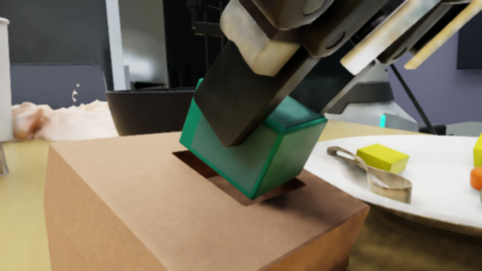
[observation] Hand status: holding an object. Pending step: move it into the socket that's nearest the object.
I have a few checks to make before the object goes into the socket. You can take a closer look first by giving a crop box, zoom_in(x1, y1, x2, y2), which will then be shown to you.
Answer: zoom_in(140, 41, 370, 271)
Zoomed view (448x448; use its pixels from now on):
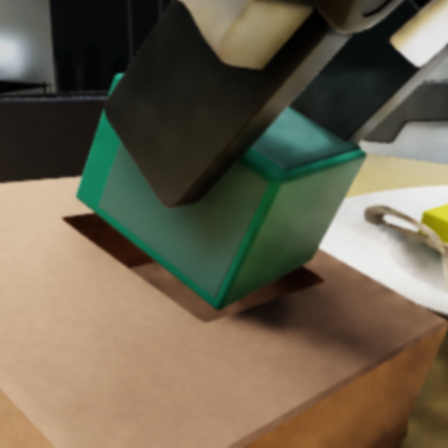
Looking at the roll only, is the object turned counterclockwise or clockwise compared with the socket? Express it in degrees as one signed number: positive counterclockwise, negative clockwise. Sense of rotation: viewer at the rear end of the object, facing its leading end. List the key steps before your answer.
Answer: Across its leading end, its midline runs from (133, 183) to (270, 285)
Matched to the socket, that would run from (140, 181) to (263, 287)
So it's rolled about 7° counterclockwise
Final answer: 7
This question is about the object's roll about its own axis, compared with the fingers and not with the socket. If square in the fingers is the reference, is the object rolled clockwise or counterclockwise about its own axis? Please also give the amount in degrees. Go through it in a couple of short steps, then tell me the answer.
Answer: Across its leading end, its midline runs from (133, 183) to (270, 285)
Square in the fingers, that would run from (139, 182) to (265, 287)
So it's rolled about 5° counterclockwise
Final answer: counterclockwise, 5°
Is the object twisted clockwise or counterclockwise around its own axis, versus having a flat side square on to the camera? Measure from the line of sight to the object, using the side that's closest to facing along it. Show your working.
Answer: Across its leading end, its midline runs from (133, 183) to (270, 285)
Square to the camera, that would run from (113, 194) to (283, 267)
So it's rolled about 27° clockwise
Final answer: clockwise
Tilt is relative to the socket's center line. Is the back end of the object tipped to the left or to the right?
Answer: right
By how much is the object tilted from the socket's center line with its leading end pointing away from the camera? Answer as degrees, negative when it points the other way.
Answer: 6
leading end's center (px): (197, 231)
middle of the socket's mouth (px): (196, 249)
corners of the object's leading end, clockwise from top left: (72, 197), (183, 171), (312, 261), (217, 314)
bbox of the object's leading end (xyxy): [72, 171, 312, 314]
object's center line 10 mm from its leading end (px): (216, 186)
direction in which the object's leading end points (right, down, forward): [-0.35, 0.84, 0.42]
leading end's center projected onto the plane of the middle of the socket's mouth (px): (192, 249)
